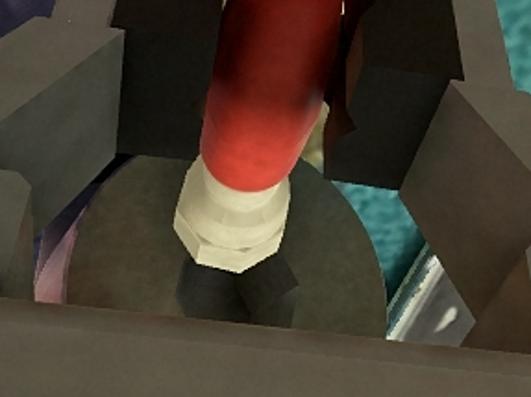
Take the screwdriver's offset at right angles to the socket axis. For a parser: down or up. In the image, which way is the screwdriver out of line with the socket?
up
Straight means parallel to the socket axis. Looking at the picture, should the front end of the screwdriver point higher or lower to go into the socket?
higher
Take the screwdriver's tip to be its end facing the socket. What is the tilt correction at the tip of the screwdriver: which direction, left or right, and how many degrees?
Left, 14°
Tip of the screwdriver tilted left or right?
Right
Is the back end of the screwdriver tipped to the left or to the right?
left
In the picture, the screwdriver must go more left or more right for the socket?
More right
